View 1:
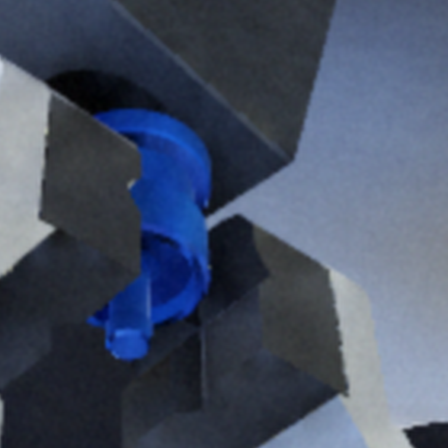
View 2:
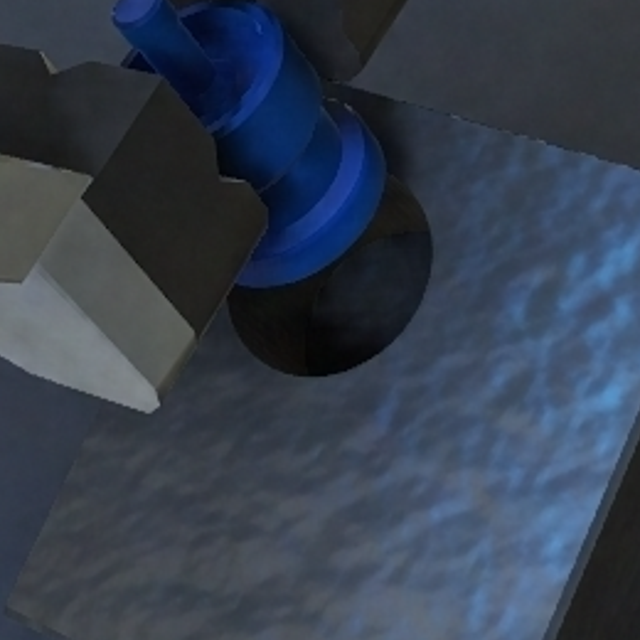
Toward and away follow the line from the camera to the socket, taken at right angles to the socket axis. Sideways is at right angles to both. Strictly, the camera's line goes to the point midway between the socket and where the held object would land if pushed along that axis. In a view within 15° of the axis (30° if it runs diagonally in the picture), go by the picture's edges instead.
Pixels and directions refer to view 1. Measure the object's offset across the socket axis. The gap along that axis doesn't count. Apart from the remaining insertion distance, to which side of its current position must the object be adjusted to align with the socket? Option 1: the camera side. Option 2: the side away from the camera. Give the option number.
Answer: 2
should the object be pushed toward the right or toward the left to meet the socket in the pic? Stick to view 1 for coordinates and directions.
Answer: toward the left
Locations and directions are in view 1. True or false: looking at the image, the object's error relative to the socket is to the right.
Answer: True
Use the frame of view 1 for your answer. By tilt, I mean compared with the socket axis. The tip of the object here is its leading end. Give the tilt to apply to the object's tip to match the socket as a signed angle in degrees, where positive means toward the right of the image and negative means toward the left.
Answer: +14°
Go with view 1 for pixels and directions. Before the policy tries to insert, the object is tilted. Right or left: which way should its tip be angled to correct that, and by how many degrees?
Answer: Right, 14 degrees
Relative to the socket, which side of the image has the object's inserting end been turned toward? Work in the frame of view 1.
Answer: Left
